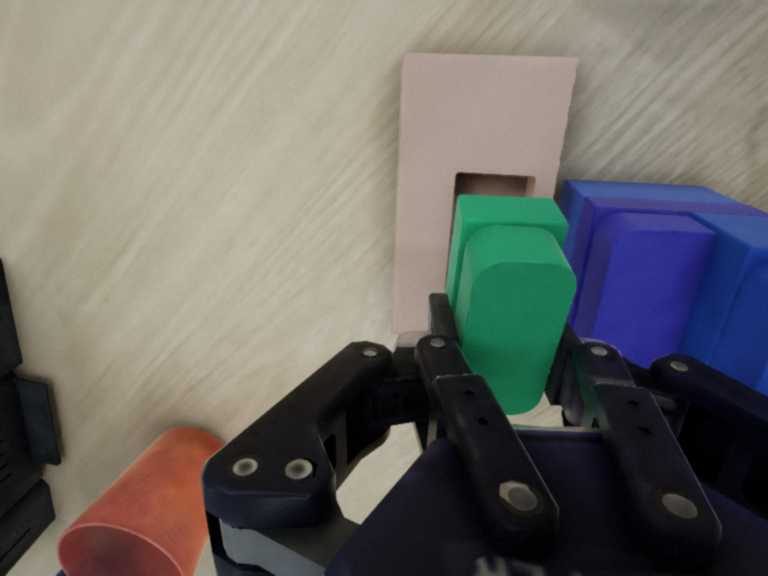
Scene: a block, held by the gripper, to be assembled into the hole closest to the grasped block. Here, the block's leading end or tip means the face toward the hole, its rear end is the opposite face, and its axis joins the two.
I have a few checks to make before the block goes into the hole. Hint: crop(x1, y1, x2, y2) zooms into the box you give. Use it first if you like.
crop(330, 10, 660, 340)
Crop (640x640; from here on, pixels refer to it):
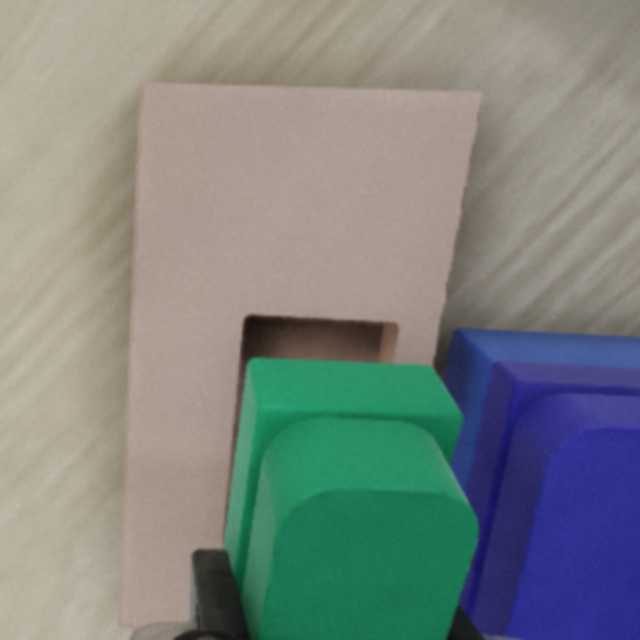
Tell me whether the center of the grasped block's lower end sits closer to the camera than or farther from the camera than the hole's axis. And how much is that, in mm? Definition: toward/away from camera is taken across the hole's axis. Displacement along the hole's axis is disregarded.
3.2 mm closer
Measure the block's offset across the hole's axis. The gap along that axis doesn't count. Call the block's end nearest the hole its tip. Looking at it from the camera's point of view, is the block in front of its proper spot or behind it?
front
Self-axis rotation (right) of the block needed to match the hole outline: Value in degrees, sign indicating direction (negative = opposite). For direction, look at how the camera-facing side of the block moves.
-1
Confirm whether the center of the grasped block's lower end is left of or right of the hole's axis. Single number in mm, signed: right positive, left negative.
-0.6
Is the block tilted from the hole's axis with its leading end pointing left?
Yes
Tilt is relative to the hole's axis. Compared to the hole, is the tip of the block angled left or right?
Left.
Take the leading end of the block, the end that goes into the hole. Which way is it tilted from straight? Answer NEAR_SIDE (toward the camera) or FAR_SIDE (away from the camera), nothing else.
NEAR_SIDE
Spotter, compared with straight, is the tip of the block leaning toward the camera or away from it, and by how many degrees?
Toward the camera, 11°
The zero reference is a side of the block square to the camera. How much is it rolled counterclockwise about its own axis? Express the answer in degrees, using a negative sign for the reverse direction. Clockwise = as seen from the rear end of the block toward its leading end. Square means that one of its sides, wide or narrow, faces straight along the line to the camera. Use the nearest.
-21
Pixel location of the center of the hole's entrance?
(303, 459)
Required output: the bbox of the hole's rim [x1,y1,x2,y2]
[219, 314, 400, 589]
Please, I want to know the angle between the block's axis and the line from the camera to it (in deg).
34
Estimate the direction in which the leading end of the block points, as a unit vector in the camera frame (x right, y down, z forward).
[0.05, -0.57, 0.82]
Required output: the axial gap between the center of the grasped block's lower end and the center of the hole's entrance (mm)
40.1
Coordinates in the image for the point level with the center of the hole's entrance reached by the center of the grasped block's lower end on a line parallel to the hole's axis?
(297, 447)
